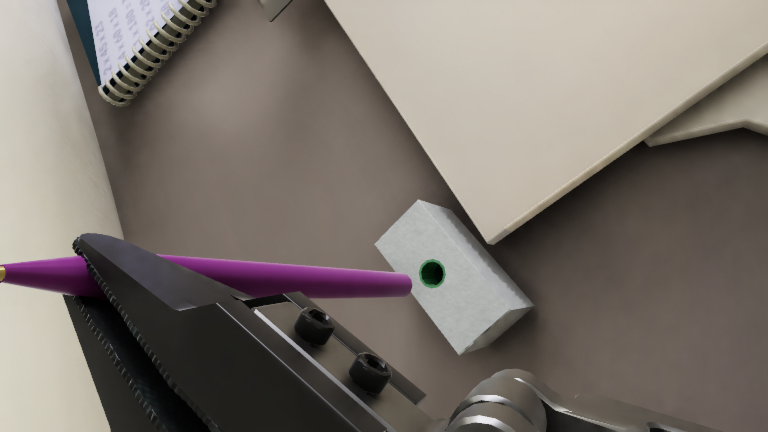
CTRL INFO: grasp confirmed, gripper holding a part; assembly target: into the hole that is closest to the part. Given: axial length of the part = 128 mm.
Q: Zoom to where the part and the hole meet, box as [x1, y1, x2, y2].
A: [330, 180, 480, 330]
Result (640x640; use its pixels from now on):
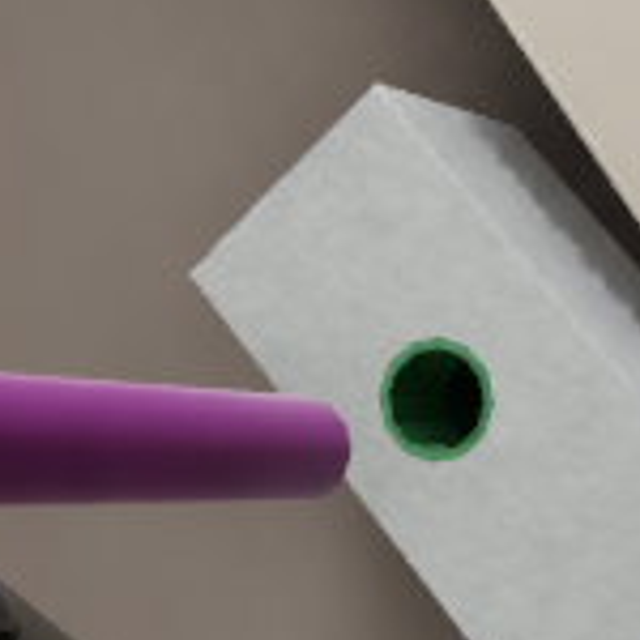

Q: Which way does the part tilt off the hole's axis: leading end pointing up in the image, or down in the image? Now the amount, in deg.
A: Down, 1.3°

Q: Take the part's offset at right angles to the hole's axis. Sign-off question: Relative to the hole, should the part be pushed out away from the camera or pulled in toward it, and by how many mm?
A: Out away from the camera, 2 mm

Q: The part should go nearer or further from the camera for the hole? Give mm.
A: Further, 2 mm.

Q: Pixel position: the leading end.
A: x=304, y=449

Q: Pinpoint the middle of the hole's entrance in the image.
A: x=435, y=399

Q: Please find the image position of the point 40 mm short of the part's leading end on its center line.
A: x=31, y=441

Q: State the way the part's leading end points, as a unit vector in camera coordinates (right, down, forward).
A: [0.48, 0.13, 0.87]

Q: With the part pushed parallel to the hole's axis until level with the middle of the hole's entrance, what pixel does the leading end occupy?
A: x=453, y=446
